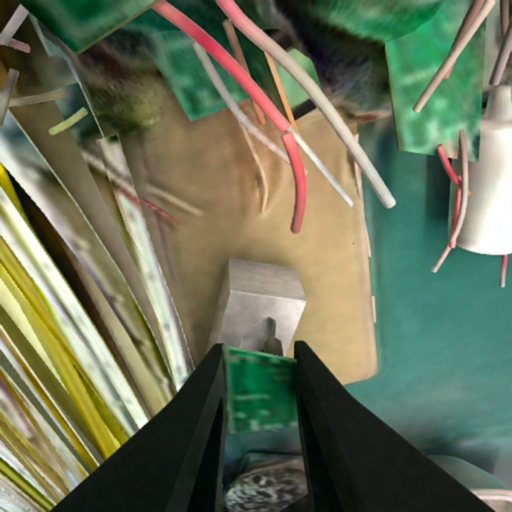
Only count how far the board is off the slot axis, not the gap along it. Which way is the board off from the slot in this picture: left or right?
right
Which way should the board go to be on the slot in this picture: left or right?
left
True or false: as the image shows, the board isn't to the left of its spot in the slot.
True
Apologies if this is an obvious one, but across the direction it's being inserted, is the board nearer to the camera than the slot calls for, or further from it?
nearer
